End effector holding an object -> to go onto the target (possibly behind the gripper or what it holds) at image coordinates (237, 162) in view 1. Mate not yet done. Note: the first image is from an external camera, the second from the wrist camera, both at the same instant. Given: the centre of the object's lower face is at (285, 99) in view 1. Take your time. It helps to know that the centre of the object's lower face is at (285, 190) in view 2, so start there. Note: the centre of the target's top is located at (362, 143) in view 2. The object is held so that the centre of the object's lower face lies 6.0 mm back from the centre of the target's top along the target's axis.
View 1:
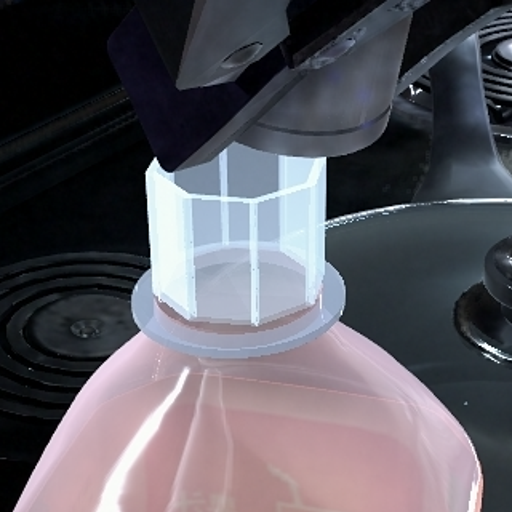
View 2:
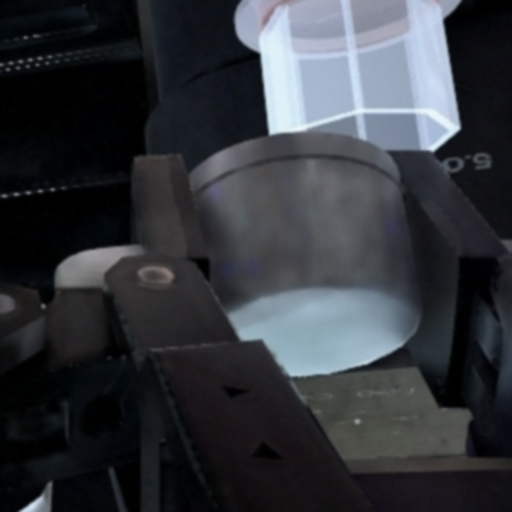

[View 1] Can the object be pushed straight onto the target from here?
No. Swing the object's rear end 10° to the left and 10° away from the viewer, pivoting on its leading end. Shift the object 7.2 mm to the left and 9.3 mm toward the viewer. Then slide it straight on.
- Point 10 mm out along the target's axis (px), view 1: (235, 97)
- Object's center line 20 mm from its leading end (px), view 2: (304, 312)
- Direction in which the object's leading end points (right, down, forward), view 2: [0.00, -0.84, 0.55]
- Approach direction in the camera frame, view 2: [-0.04, -0.94, 0.33]
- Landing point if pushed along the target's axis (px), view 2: (281, 152)
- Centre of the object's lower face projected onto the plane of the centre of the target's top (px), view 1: (285, 137)

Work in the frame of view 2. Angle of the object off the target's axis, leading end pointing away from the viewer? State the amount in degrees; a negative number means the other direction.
14

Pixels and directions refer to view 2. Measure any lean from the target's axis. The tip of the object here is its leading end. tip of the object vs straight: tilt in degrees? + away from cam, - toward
+14°
